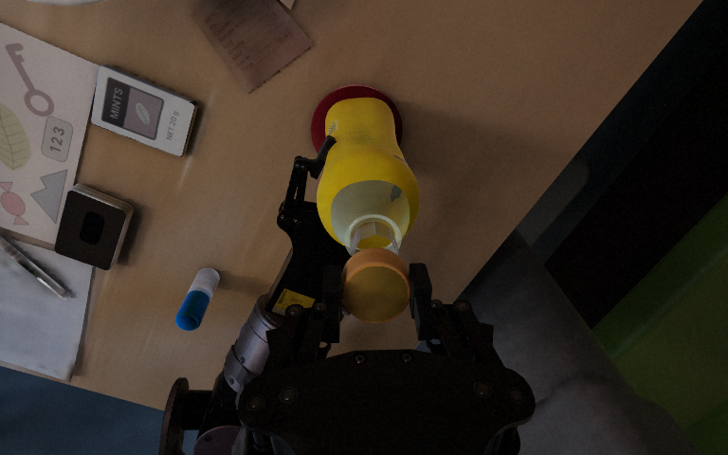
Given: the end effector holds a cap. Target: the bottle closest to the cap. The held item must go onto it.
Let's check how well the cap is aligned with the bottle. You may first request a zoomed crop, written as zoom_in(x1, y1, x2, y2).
zoom_in(310, 200, 440, 330)
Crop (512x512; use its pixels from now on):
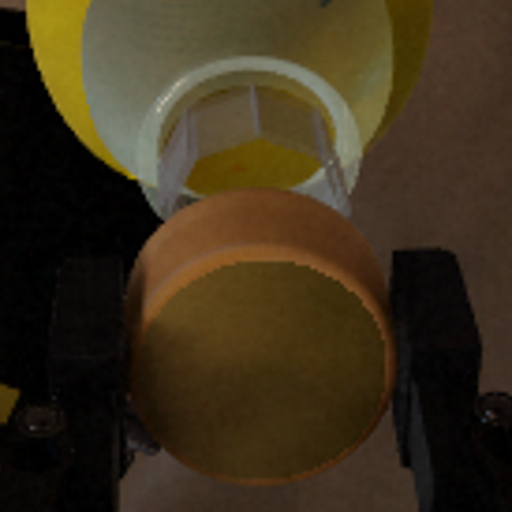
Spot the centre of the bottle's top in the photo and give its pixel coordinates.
(256,211)
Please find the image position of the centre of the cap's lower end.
(256,306)
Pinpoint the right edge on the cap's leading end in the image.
(386,291)
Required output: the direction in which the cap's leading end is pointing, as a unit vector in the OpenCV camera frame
[-0.02, -0.34, 0.94]
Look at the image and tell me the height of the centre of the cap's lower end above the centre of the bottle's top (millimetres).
26
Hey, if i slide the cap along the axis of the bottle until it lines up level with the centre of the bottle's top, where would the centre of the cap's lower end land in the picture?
(242,187)
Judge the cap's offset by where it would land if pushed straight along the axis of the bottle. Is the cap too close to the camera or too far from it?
Too close
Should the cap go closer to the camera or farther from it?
Farther
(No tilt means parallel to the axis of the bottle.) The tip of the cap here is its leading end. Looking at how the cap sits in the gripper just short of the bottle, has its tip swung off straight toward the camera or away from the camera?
Its tip has swung 11° away from the camera.
